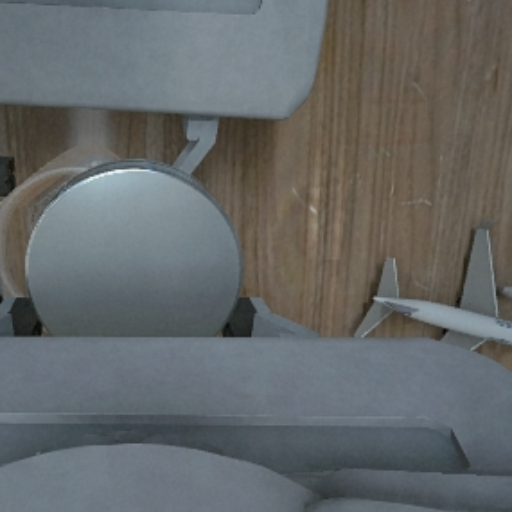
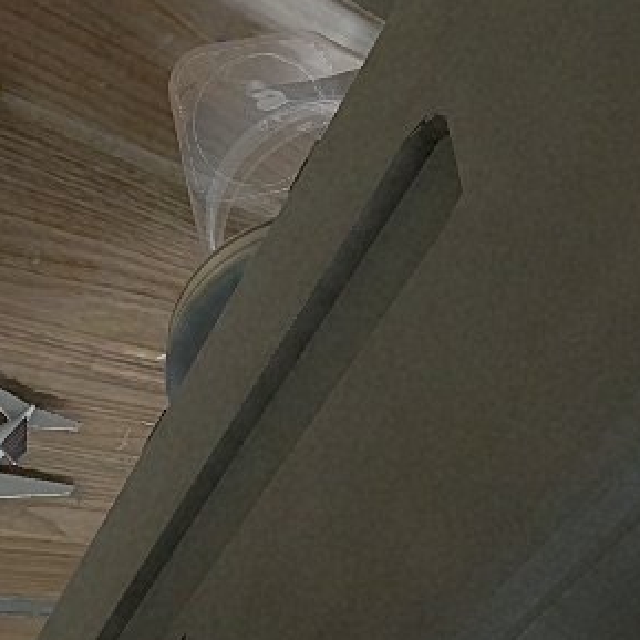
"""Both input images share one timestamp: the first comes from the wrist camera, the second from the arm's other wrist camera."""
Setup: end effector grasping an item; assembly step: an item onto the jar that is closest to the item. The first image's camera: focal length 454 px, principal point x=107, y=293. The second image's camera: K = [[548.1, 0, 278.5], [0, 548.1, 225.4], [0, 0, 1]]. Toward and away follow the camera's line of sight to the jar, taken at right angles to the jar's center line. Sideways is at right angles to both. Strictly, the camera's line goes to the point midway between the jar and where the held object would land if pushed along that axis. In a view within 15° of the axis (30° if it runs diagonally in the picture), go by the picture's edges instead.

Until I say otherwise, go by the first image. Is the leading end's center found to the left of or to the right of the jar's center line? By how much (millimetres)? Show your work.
Leading end at x=132, y=265, jar at x=72, y=257
Gap along the axis ≈ 18.2 mm
Pushed straight on, it lands at x=132, y=258
Its miss has a component of 60.3 px to the right
Scale that way ≈ 2.23 px/mm
Offset = 60.3 / 2.23 = 27.0 mm
Answer: 27.0 mm right
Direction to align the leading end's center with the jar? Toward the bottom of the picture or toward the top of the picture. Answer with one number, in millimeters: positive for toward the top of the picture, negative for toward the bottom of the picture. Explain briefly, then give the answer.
Leading end at x=132, y=265, jar at x=72, y=257
Gap along the axis ≈ 18.2 mm
Pushed straight on, it lands at x=132, y=258
Its miss has a component of 0.3 px toward the bottom of the picture
Scale that way ≈ 2.22 px/mm
Offset = 0.3 / 2.22 = 0.1 mm
Answer: 0.1
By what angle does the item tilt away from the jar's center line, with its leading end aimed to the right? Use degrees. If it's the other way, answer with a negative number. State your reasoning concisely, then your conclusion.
Leading end at x=132, y=265
10 mm back along its center line: x=132, y=274
If it were straight, that would be at x=132, y=270
The difference has a component of 0.0 px to the right
At about 2.6 px/mm, that's 0.0 / 2.6 = 0.0 mm
Its rear end leans asin(0.0 / 10) = 0° that way
Answer: 0
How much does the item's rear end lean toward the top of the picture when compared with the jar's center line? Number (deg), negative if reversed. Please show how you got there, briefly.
Leading end at x=132, y=265
10 mm back along its center line: x=132, y=274
If it were straight, that would be at x=132, y=270
The difference has a component of 4.2 px toward the bottom of the picture
At about 2.55 px/mm, that's 4.2 / 2.55 = 1.6 mm
Its rear end leans asin(1.6 / 10) = 9° that way, so its leading end points toward the top of the picture
Answer: -9
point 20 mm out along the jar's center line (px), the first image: x=65, y=265
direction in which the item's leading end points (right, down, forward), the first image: [0.05, -0.40, 0.92]
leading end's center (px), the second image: x=314, y=345
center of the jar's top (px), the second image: x=342, y=240
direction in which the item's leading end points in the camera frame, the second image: [-0.08, -0.37, 0.92]
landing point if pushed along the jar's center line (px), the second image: x=298, y=309
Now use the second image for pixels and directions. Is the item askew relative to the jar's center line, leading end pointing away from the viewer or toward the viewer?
away
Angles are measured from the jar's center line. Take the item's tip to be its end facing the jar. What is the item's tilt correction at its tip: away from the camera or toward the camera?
The tip needs 8° toward the camera.
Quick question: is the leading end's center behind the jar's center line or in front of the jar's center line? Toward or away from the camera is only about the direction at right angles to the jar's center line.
behind
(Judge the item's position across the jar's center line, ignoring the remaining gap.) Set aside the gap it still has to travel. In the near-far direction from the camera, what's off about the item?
It's too far from the camera.
